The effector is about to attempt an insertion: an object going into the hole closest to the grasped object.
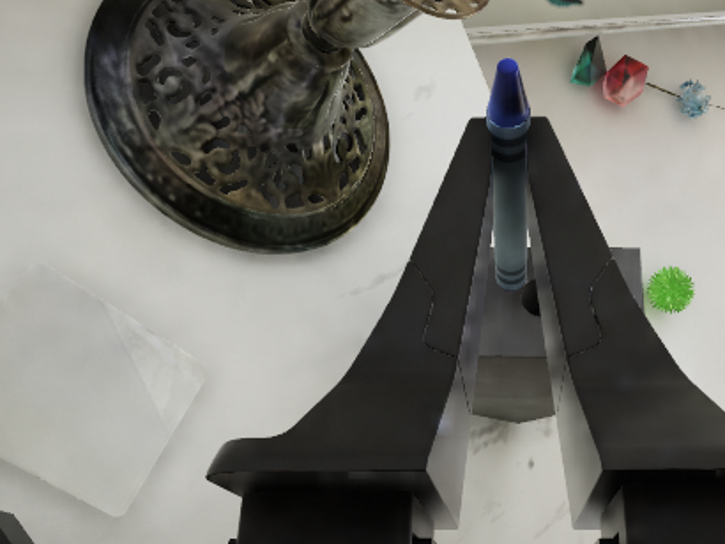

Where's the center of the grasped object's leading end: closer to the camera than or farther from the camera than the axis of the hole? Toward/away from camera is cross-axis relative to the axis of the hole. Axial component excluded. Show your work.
Leading end at (511, 280), hole at (541, 297)
Gap along the axis ≈ 5.2 mm
Pushed straight in, it lands at (511, 288)
Its miss has a component of 8.1 px farther from the camera
Scale that way ≈ 3.48 px/mm
Offset = 8.1 / 3.48 = 2.3 mm
Answer: Farther

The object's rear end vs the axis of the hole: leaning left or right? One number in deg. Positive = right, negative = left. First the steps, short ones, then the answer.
Leading end at (511, 280)
50 mm back along its center line: (509, 176)
If it were straight, that would be at (508, 176)
The difference has a component of 1.0 px right
At about 4.93 px/mm, that's 1.0 / 4.93 = 0.2 mm
Its rear end leans asin(0.2 / 50) = 0° that way
Answer: 0

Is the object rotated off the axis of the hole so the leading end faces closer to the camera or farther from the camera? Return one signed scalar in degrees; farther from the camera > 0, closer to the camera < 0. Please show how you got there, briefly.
Leading end at (511, 280)
50 mm back along its center line: (509, 176)
If it were straight, that would be at (508, 176)
The difference has a component of 0.6 px farther from the camera
At about 4.19 px/mm, that's 0.6 / 4.19 = 0.1 mm
Its rear end leans asin(0.1 / 50) = 0° that way
Answer: 0

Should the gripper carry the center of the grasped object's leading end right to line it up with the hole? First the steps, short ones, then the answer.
Leading end at (511, 280), hole at (541, 297)
Gap along the axis ≈ 5.2 mm
Pushed straight in, it lands at (511, 288)
Its miss has a component of 30.2 px left
Scale that way ≈ 3.81 px/mm
Offset = 30.2 / 3.81 = 7.9 mm
Answer: Yes
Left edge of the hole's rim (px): (520, 296)
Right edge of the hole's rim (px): (563, 297)
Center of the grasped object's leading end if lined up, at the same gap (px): (542, 288)
